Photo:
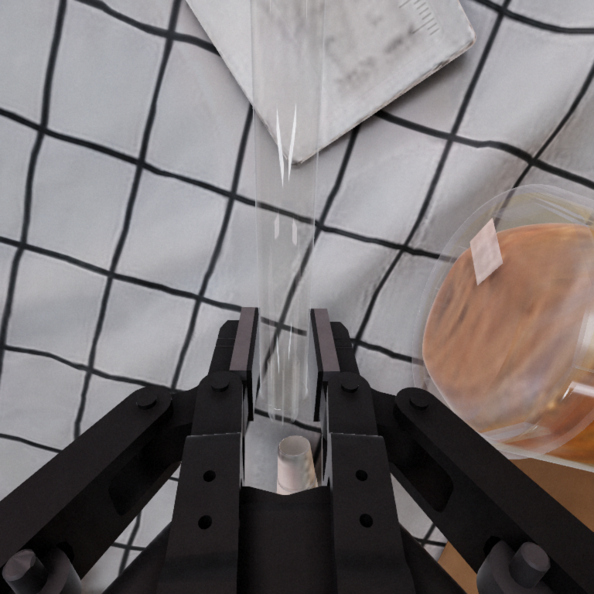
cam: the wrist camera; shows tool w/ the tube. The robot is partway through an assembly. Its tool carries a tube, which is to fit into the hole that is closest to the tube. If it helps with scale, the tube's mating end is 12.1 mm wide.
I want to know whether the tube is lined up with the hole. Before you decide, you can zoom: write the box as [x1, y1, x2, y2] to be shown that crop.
[180, 330, 380, 530]
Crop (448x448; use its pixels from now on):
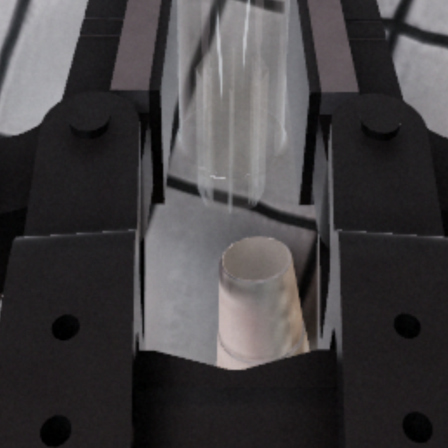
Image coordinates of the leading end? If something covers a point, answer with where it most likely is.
(231, 188)
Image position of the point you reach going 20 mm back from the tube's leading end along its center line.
(232, 109)
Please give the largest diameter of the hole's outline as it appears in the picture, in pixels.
65
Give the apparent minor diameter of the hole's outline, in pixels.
42
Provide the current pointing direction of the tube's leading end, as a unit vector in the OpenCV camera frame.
[-0.03, 0.88, 0.48]
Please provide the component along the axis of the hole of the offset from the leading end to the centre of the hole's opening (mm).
18.4
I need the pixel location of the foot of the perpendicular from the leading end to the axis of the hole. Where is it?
(249, 179)
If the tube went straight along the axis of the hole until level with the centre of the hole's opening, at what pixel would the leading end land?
(238, 268)
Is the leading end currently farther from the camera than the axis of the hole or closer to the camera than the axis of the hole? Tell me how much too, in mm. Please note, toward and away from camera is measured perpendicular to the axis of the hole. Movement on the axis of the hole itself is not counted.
2.5 mm closer
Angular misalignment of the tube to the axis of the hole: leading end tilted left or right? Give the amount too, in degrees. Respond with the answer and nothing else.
4° left
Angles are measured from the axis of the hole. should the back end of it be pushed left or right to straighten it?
left
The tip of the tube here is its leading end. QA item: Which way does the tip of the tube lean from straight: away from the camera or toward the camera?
The tip leans 13° away from the camera.
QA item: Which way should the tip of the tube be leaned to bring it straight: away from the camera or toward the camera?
The tip should be leaned 13° toward the camera.
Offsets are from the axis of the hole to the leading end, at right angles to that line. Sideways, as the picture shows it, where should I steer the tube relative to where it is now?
Further right
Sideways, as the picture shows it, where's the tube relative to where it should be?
Too far left
